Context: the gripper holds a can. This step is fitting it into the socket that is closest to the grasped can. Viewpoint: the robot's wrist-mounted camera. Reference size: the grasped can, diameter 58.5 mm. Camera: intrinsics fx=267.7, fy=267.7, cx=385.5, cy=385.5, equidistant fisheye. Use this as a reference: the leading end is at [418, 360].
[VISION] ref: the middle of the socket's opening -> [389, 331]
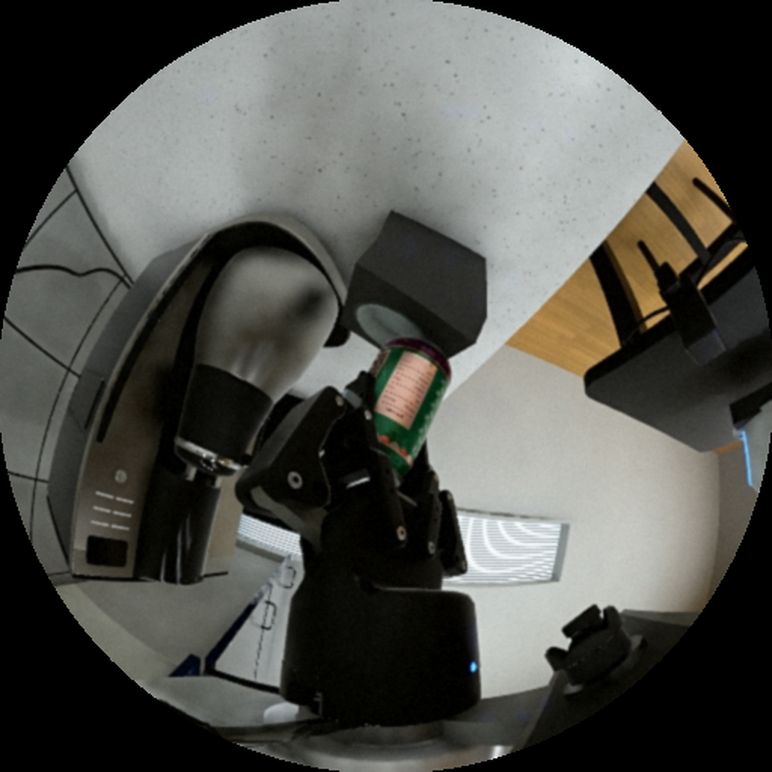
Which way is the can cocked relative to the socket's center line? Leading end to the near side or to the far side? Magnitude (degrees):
far side, 14°

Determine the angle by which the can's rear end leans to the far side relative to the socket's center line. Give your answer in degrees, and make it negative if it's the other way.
-14

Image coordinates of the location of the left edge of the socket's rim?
[356, 312]

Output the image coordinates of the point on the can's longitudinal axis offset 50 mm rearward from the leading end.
[391, 412]

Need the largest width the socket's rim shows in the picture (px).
77 px

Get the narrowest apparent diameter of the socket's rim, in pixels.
35 px

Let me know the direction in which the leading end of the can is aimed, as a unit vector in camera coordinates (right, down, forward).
[0.42, -0.75, 0.51]

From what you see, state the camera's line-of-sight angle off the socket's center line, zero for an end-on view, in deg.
63°

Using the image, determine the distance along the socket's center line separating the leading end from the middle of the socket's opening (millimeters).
10.2 mm

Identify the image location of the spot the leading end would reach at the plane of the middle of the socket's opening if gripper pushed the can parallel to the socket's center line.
[423, 350]
